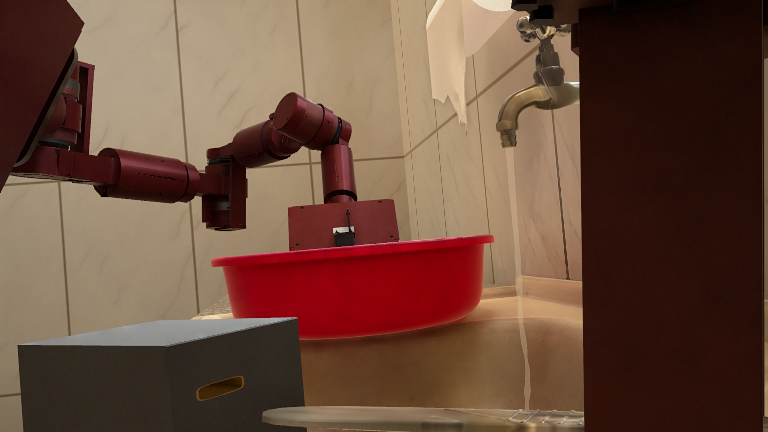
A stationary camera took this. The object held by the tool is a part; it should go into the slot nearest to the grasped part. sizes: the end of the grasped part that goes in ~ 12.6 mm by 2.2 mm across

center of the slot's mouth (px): [221, 387]
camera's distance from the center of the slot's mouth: 16.9 cm
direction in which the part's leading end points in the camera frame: [-0.87, 0.11, 0.49]
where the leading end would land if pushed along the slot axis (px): [213, 410]

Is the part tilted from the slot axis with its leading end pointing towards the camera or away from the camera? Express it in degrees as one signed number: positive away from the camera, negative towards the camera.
-3

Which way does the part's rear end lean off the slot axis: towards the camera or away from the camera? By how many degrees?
away, 3°

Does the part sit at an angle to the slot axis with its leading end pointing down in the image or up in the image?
down

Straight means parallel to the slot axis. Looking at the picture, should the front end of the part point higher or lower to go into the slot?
higher

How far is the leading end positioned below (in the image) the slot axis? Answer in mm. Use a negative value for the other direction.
5

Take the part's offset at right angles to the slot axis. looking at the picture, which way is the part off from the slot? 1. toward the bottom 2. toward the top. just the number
1

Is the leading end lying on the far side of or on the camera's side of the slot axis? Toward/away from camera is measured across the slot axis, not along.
camera's side

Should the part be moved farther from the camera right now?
Yes
